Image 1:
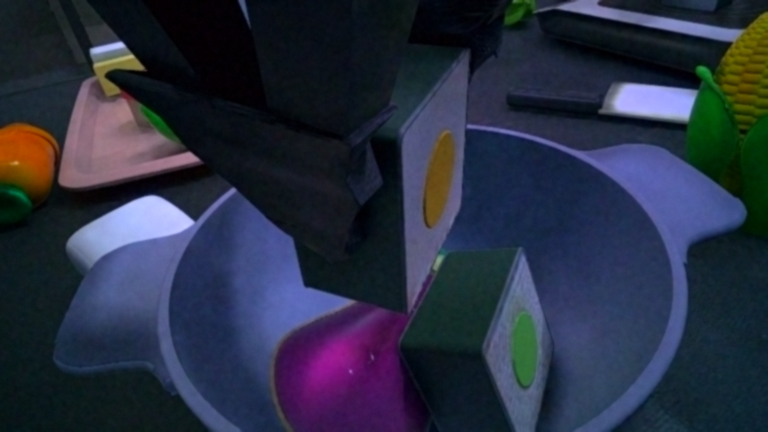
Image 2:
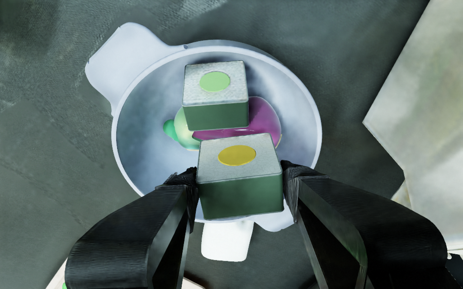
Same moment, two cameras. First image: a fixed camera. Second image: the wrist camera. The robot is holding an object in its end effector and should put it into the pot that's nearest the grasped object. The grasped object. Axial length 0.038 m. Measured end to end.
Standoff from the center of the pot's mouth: 5.1 mm

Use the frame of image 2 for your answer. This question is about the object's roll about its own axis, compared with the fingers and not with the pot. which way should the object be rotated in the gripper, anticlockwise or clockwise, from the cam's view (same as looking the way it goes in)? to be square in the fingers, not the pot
clockwise

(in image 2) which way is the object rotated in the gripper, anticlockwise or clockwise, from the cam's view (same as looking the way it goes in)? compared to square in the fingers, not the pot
anticlockwise
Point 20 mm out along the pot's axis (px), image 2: (218, 172)
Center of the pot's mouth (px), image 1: (407, 234)

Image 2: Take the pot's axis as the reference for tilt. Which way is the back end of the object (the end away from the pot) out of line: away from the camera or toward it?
Toward it
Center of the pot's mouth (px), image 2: (218, 150)
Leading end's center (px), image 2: (237, 153)
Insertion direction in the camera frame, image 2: [-0.03, -0.54, 0.84]
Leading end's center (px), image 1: (390, 244)
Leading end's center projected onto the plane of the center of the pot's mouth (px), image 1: (393, 262)
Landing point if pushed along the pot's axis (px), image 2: (236, 148)

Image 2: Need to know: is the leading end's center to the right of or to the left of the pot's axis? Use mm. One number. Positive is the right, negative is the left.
10.2

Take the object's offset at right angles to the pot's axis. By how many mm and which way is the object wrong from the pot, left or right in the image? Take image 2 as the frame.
10.2 mm right
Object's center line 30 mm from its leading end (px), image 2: (240, 187)

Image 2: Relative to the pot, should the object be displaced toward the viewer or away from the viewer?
Away from the viewer

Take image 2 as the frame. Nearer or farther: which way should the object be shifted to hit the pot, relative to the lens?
Farther
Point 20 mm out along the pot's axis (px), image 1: (401, 162)
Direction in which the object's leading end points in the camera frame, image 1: [0.06, 0.79, 0.61]

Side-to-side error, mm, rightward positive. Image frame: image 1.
-4.1 mm

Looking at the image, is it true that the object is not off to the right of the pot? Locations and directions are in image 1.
Yes
